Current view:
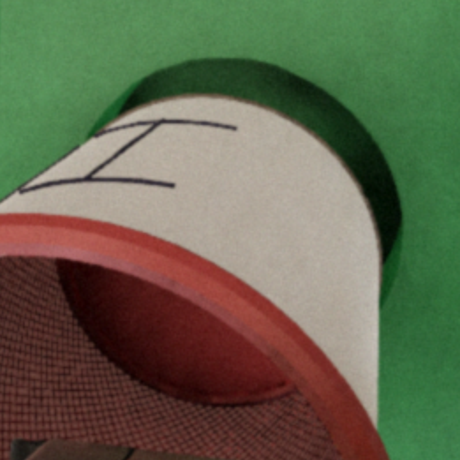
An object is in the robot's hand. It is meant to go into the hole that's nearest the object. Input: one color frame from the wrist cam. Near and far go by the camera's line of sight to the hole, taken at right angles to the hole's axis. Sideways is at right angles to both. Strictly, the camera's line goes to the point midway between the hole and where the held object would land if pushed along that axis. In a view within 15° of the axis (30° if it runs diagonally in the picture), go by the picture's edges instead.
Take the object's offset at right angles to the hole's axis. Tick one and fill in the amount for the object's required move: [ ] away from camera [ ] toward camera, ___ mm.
Toward camera, 4.1 mm
